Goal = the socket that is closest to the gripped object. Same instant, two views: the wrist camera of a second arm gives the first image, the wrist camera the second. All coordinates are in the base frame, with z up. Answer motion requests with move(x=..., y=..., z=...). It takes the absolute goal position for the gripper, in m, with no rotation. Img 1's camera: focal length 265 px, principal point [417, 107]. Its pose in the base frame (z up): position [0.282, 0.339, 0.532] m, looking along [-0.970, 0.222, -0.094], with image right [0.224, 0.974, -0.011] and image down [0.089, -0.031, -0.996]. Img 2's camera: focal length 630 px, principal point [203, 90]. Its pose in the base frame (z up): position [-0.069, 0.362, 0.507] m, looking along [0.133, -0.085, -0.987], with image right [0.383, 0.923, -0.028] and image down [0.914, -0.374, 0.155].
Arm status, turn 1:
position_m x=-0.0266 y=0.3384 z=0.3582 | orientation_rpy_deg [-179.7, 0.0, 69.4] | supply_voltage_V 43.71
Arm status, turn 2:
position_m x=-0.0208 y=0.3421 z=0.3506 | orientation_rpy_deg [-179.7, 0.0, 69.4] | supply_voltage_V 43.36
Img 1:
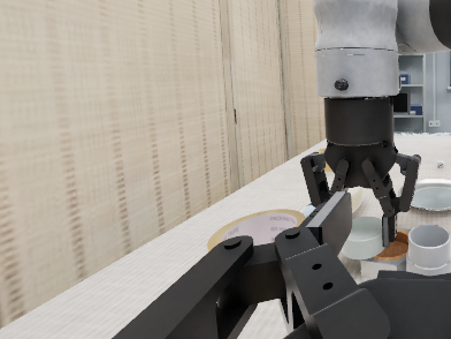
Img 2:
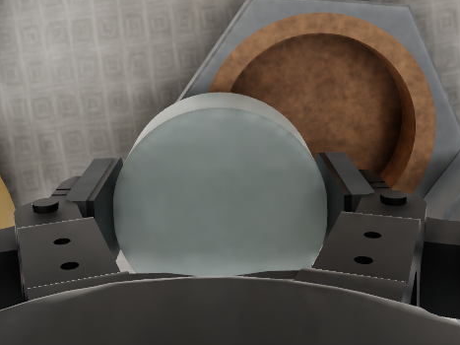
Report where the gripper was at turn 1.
x=-0.0266 y=0.3384 z=0.3582
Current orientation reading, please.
[-179.7, 0.0, 69.4]
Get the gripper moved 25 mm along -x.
move(x=-0.0458, y=0.3421, z=0.3506)
